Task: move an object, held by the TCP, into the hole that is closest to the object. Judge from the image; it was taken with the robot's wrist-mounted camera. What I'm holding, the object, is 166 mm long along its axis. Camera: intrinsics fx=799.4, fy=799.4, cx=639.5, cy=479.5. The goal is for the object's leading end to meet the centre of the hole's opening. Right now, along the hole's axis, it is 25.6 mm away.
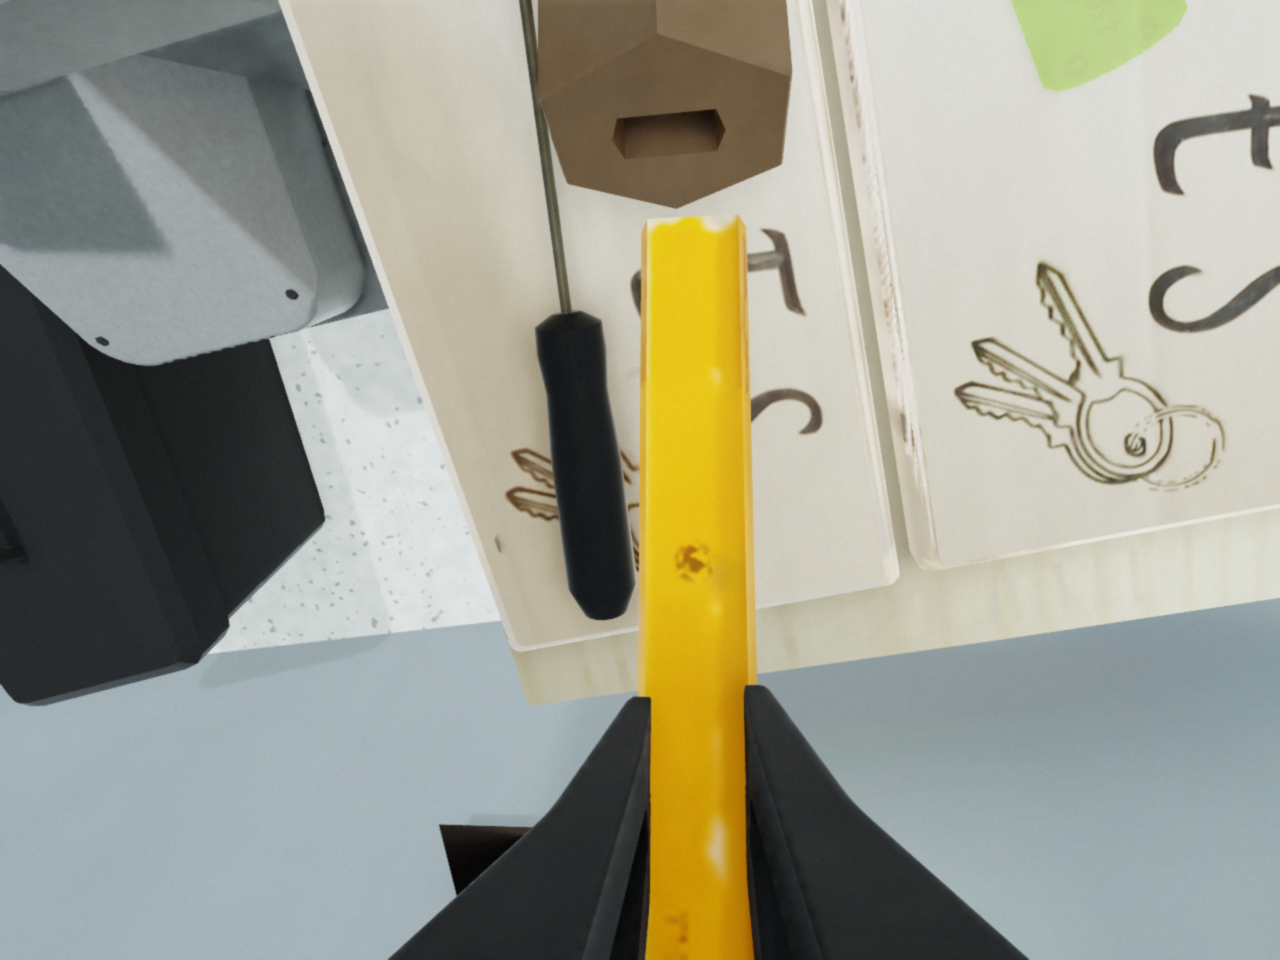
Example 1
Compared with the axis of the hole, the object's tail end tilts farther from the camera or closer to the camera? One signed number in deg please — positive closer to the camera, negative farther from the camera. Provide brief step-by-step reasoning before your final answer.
If it were straight, the object would be seen about 60° from end-on
It's seen about 60° from end-on
Its tail end leans 60 - 60 = 0°
So: 0

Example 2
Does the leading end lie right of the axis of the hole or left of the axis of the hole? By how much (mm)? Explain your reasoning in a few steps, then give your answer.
Leading end at (693,229), hole at (668,135)
Gap along the axis ≈ 25.6 mm
Pushed straight in, it lands at (686,93)
Its miss has a component of 20.1 px right
Scale that way ≈ 5.7 px/mm
Offset = 20.1 / 5.7 = 3.5 mm
So: right, 3.5 mm

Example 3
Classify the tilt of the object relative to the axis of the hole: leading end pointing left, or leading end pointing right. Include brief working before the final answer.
Leading end at (693,229)
50 mm back along its center line: (696,536)
If it were straight, that would be at (708,535)
The difference has a component of 12.5 px left
At about 6.78 px/mm, that's 12.5 / 6.78 = 1.8 mm
Its tail end leans asin(1.8 / 50) = 2° that way, so its leading end points right
So: right

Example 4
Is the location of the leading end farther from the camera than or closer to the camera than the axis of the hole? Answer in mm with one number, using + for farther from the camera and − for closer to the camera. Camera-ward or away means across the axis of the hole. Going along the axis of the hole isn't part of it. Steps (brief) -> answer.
Leading end at (693,229), hole at (668,135)
Gap along the axis ≈ 25.6 mm
Pushed straight in, it lands at (686,93)
Its miss has a component of 40.3 px closer to the camera
Scale that way ≈ 3.81 px/mm
Offset = 40.3 / 3.81 = 10.6 mm
So: -10.6
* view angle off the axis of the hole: 54°
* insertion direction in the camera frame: [-0.03, -0.97, 0.23]
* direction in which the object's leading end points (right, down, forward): [0.01, -0.98, 0.21]
